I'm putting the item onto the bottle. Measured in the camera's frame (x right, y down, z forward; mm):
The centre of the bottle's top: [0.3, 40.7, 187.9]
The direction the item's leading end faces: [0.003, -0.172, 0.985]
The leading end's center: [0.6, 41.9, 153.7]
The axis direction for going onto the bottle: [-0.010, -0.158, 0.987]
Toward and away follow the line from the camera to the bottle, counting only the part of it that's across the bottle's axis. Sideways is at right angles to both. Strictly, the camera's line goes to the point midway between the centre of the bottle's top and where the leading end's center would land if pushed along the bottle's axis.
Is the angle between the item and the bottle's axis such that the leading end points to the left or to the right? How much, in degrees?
Right, 1°

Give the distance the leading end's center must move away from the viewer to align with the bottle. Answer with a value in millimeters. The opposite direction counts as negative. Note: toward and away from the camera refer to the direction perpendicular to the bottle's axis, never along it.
4

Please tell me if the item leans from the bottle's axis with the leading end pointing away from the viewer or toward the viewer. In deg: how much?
Toward, 1°
